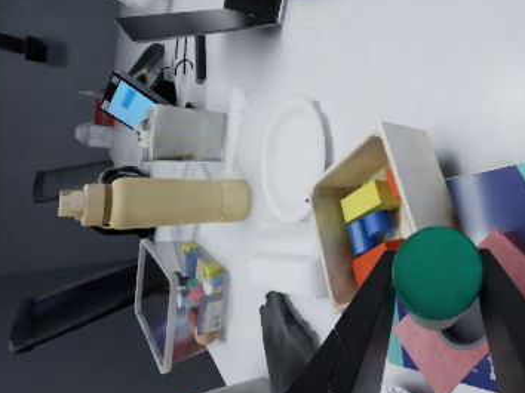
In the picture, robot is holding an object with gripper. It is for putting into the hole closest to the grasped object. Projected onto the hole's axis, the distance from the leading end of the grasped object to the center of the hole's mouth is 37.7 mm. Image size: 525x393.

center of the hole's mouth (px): (462, 314)
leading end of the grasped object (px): (435, 296)
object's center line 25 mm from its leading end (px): (435, 285)
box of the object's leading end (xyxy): [404, 265, 465, 330]
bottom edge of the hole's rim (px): (463, 345)
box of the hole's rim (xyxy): [436, 286, 489, 345]
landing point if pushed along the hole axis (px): (447, 298)
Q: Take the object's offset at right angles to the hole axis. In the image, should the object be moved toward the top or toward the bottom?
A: Bottom
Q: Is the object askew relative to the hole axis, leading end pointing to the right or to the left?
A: left
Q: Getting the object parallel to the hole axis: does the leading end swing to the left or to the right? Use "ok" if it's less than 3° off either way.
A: right
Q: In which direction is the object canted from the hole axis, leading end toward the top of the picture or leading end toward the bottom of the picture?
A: down
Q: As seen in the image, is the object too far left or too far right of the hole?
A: Too far left
